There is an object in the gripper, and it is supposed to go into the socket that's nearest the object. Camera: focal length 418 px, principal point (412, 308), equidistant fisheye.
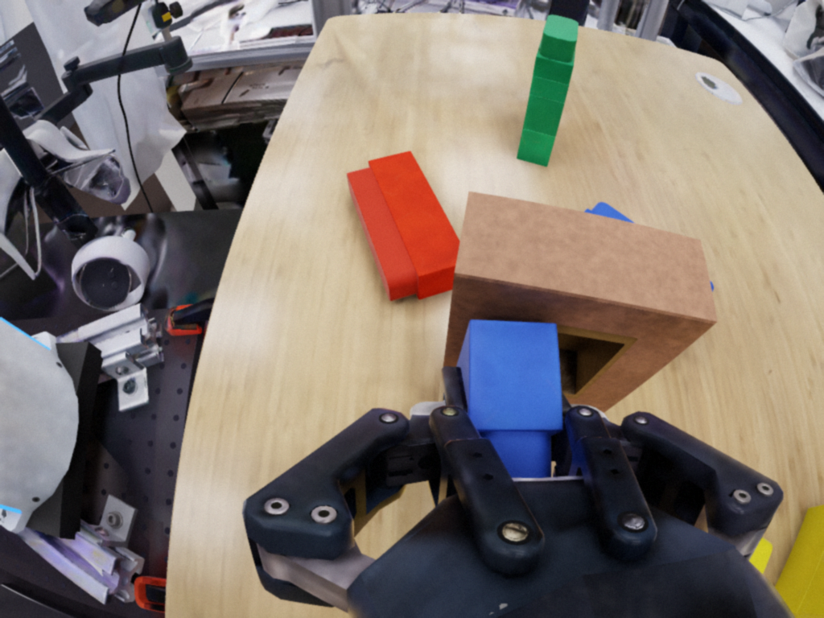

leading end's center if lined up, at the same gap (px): (564, 377)
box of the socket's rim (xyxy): [516, 331, 625, 394]
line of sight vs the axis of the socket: 67°
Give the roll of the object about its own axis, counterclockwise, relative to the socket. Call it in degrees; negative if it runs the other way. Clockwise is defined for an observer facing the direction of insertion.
-1
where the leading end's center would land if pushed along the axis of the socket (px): (499, 342)
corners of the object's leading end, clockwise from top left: (469, 318), (557, 322), (517, 374), (454, 372)
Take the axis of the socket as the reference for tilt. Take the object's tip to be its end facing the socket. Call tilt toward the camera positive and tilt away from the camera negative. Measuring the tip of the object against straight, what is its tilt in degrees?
+6°
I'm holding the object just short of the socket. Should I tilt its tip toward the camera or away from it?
Away from the camera.
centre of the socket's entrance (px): (564, 368)
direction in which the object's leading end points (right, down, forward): [0.06, -0.90, 0.43]
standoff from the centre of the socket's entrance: 4.6 mm
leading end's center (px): (498, 351)
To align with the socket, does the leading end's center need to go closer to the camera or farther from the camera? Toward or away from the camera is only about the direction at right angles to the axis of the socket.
farther
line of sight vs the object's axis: 70°
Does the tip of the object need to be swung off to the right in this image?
Yes.
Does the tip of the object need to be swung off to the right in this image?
Yes.
